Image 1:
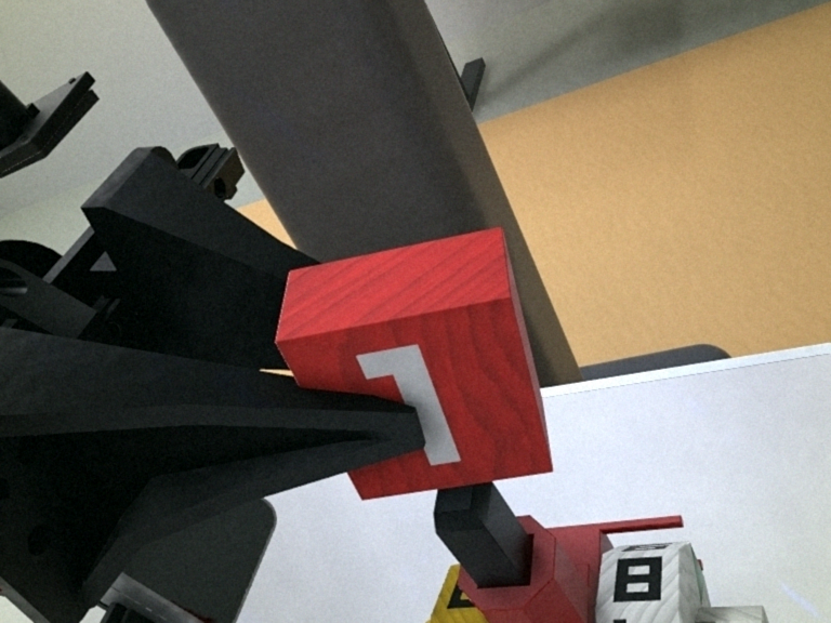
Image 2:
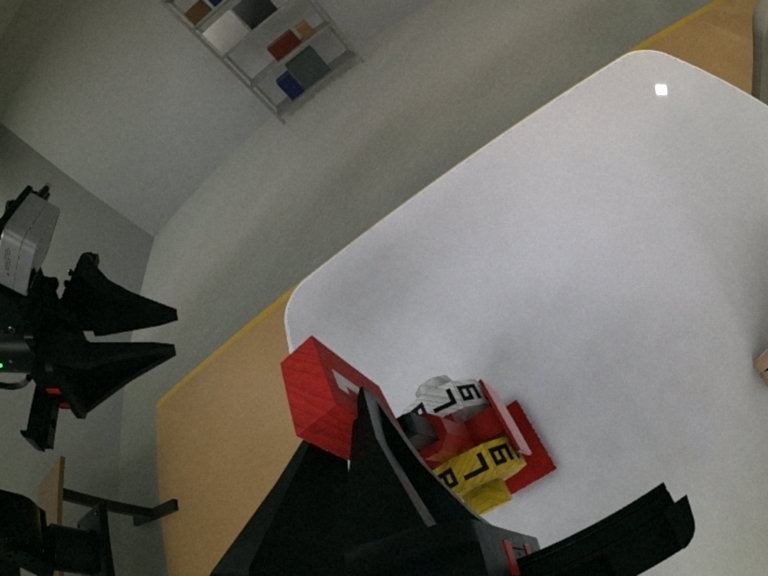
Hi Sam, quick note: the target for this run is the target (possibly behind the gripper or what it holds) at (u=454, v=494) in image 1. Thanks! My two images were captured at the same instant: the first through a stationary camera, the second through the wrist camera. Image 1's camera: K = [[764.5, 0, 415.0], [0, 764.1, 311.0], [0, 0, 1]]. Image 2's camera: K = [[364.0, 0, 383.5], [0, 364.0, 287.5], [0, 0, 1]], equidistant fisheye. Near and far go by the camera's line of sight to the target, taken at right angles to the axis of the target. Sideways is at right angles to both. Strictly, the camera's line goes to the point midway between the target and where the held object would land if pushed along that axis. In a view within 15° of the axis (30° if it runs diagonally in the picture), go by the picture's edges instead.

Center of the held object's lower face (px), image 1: (454, 449)
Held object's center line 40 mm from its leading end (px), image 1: (403, 315)
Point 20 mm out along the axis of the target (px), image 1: (413, 437)
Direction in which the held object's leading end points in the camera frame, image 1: [0.26, 0.72, 0.65]
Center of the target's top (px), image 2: (398, 426)
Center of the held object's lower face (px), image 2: (378, 427)
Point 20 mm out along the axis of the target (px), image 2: (374, 418)
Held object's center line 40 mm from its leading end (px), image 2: (318, 390)
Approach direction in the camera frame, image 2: [0.52, 0.46, 0.72]
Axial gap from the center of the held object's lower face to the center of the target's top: 6 mm
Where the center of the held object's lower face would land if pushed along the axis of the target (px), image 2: (386, 429)
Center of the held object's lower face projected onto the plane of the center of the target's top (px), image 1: (466, 467)
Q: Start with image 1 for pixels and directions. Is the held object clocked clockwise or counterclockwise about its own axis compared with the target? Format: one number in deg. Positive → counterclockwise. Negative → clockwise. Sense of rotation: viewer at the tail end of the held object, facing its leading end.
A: 15
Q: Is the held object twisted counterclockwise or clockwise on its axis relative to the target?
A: Counterclockwise
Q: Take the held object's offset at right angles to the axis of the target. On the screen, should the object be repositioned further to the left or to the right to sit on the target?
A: It should be repositioned further to the left.
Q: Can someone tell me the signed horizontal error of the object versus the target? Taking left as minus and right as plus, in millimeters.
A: +5 mm
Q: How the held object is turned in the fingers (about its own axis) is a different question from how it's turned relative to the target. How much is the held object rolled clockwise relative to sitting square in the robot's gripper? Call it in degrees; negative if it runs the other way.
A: -13
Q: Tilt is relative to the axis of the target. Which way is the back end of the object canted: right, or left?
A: It's canted right.
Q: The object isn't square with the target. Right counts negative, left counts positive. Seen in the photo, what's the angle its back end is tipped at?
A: -9°
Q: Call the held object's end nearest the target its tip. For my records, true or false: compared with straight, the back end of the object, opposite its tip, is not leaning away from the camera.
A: True
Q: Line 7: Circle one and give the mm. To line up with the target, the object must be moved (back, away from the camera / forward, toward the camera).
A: Forward, toward the camera, 4 mm
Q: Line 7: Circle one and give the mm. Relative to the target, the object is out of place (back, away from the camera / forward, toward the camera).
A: Back, away from the camera, 4 mm
